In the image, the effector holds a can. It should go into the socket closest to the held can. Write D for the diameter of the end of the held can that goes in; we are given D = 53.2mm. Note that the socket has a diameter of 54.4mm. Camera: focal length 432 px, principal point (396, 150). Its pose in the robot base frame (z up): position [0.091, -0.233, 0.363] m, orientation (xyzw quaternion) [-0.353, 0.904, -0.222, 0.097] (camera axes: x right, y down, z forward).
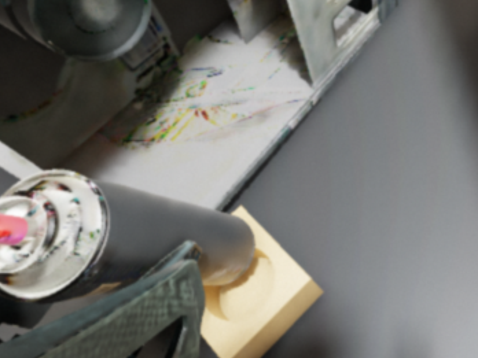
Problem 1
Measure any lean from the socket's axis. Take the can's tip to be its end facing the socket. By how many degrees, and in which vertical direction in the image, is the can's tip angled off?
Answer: 13° up
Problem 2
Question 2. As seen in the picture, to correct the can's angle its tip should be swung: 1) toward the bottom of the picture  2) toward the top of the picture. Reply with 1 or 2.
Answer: 1
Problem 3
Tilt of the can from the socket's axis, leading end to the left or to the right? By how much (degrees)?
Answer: right, 2°
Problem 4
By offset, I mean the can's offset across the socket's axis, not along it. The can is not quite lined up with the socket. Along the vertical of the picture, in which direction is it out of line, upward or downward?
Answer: Upward
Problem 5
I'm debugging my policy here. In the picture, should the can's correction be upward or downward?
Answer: Downward
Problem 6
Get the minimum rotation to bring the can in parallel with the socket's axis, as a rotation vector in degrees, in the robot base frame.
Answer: [11, 8, 0]
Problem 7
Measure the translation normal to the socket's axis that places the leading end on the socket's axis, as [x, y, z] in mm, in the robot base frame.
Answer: [-26.3, 7.0, 0.0]
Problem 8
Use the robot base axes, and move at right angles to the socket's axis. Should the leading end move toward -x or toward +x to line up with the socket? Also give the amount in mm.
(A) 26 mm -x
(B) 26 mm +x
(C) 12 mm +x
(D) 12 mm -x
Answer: A
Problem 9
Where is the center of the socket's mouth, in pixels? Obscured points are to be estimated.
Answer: (238, 282)
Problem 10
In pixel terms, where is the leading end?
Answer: (221, 249)
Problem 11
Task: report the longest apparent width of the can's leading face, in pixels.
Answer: 74 px
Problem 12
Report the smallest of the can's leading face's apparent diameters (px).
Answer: 65 px
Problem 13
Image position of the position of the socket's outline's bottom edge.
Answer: (231, 321)
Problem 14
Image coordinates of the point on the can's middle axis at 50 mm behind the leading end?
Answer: (186, 246)
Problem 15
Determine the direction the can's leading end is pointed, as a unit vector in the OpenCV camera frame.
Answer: [0.05, 0.25, 0.97]
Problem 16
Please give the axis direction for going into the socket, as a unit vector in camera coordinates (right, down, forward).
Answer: [0.02, 0.47, 0.88]
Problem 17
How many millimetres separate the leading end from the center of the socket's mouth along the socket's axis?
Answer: Hard to tell at this size: roughly 0 to 36 mm. A closer look would help.
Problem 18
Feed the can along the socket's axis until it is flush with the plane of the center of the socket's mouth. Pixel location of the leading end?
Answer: (224, 251)
